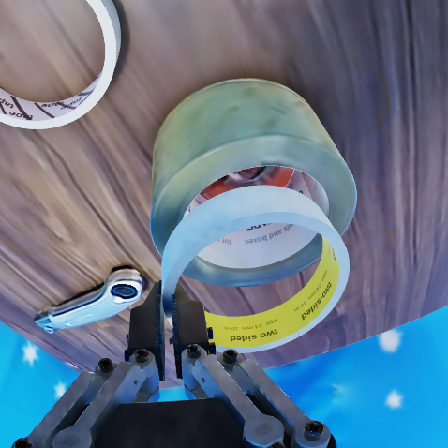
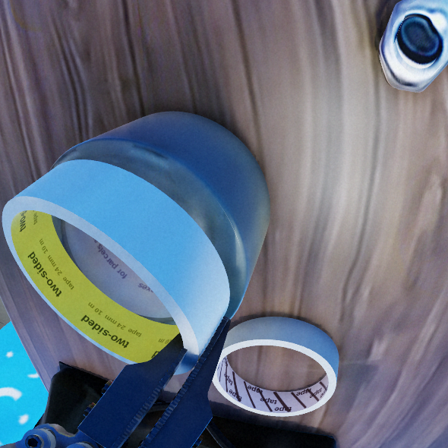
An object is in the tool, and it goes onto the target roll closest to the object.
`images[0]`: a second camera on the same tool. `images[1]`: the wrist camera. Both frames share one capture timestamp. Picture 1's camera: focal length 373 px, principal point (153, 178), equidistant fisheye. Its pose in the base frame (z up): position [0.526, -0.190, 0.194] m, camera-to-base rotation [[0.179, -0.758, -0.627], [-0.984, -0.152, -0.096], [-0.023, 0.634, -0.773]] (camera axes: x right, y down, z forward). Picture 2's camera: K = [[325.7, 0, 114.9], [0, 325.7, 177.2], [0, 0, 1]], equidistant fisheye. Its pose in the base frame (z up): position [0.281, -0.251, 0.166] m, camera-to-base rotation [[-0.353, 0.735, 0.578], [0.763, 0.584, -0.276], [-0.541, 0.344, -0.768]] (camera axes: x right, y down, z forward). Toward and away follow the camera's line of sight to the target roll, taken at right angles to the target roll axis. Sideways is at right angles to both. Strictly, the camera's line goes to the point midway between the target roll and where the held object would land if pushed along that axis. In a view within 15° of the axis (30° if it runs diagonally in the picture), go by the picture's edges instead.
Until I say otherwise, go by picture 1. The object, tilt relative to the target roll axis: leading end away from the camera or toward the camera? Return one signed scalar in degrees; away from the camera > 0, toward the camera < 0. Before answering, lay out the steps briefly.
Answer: Leading end at (250, 263)
20 mm back along its center line: (258, 289)
If it were straight, that would be at (255, 294)
The difference has a component of 4.3 px toward the camera
At about 1.04 px/mm, that's 4.3 / 1.04 = 4.1 mm
Its back end leans asin(4.1 / 20) = 12° that way, so its leading end points away from the camera
So: +12

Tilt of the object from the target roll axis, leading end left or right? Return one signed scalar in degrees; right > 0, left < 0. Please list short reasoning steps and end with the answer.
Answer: Leading end at (250, 263)
20 mm back along its center line: (258, 289)
If it were straight, that would be at (255, 294)
The difference has a component of 3.6 px right
At about 2.01 px/mm, that's 3.6 / 2.01 = 1.8 mm
Its back end leans asin(1.8 / 20) = 5° that way, so its leading end points left
So: -5

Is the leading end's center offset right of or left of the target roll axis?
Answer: left

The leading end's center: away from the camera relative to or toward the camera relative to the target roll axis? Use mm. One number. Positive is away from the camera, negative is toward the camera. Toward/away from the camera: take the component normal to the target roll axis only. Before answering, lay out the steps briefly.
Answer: Picture 1: leading end at (250, 263), target roll at (257, 227)
Picture 2: leading end at (123, 259), target roll at (126, 257)
Let g be the gap along the axis, d the offset away from picture 1's camera, and s the offset to the right in picture 1
s ≈ -7.8 mm
In picture 1 it looks 17.9 mm out along the axis: 0.75 g + 0.66 d + 0.02 s = 17.9
In picture 2 it looks 1.5 mm out along the axis: 0.73 g - 0.54 d + 0.41 s = 1.5
Solving: g = 14.5 mm, d = 10.9 mm
So: +10.9

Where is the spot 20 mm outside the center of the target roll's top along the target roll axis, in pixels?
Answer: (263, 256)

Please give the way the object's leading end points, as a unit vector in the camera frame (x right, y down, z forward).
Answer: [0.00, -0.44, 0.90]

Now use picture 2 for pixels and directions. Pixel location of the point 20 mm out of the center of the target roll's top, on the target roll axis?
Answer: (102, 281)

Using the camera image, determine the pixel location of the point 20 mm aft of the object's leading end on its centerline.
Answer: (93, 292)

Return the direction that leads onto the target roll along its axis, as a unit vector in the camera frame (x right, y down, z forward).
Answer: [0.54, -0.34, 0.77]

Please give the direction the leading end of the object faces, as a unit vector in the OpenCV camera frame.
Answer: [0.59, -0.51, 0.62]

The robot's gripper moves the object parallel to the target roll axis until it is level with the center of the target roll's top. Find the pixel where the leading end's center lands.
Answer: (140, 242)

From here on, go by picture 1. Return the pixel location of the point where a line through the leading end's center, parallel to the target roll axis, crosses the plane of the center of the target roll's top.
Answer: (246, 243)
